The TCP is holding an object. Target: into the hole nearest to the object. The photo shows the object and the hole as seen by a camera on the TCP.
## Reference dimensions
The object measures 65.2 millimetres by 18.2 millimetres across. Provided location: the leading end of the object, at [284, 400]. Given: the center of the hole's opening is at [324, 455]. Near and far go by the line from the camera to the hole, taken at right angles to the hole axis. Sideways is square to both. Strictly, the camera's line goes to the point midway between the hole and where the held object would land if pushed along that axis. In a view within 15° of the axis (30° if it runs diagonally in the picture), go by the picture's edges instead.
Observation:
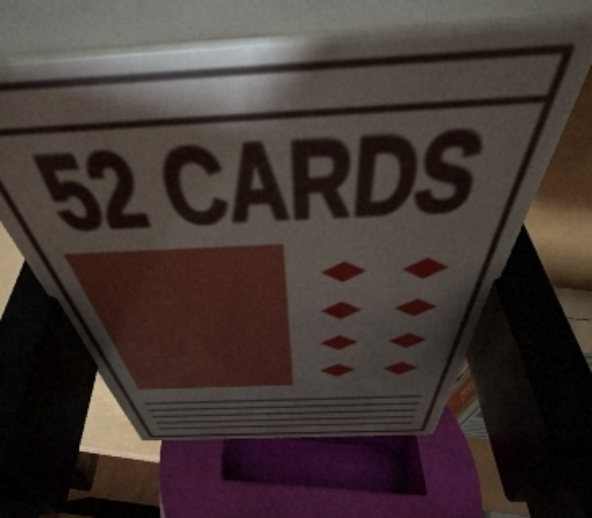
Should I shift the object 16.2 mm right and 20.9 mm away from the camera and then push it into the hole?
No. Swing the object's rear end 11° right and 7° away from the camera, pivoting on its leading end. Then make that move, and push it straight in.
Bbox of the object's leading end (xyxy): [140, 361, 434, 442]
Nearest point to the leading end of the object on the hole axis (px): [377, 369]
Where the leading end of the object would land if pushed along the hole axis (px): [251, 483]
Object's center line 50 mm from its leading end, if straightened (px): [339, 258]
